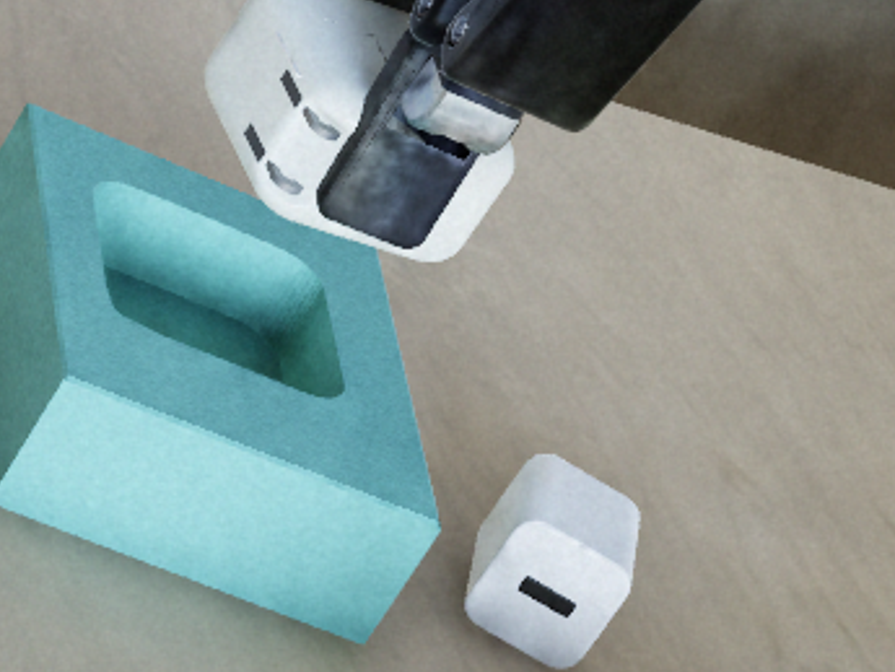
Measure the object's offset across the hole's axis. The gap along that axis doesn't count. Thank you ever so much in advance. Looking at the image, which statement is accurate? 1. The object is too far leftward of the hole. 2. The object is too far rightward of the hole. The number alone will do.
2

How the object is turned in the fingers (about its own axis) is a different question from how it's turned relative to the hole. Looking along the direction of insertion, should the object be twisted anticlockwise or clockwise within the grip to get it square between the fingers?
clockwise

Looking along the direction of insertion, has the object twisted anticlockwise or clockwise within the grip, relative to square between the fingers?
anticlockwise

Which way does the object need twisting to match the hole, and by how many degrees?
Clockwise, 13.6°

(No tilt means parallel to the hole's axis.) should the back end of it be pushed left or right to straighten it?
left

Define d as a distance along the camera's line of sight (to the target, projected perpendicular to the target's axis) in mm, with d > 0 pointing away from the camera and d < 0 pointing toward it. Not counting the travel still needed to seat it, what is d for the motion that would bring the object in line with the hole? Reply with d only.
-5.6

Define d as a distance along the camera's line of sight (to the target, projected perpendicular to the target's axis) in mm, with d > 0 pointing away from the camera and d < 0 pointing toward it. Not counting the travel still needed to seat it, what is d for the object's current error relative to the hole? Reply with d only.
5.6
